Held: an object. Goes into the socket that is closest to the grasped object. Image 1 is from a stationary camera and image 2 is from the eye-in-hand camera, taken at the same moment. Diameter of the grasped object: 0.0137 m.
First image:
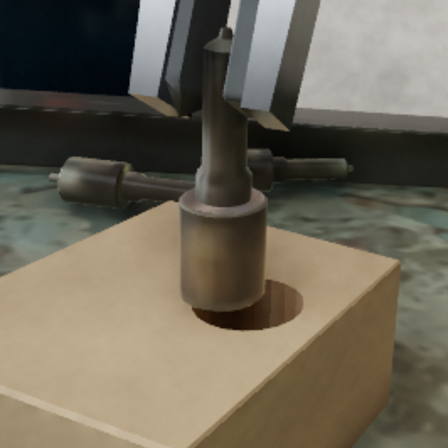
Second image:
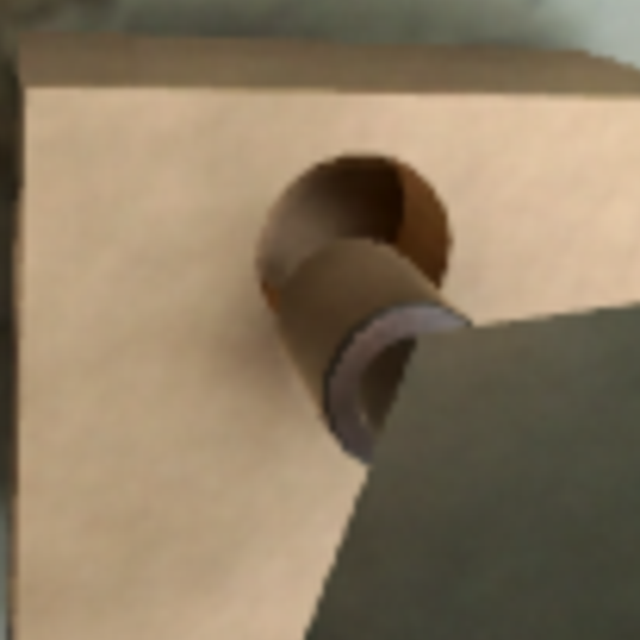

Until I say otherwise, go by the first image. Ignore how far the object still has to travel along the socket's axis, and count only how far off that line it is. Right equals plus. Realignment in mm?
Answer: 4.3 mm
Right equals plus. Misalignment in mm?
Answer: -4.3 mm
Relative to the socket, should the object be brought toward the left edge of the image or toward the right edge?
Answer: It should be brought toward the right edge.
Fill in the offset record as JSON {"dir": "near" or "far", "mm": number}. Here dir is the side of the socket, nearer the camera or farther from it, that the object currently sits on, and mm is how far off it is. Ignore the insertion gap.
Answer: {"dir": "far", "mm": 3.3}
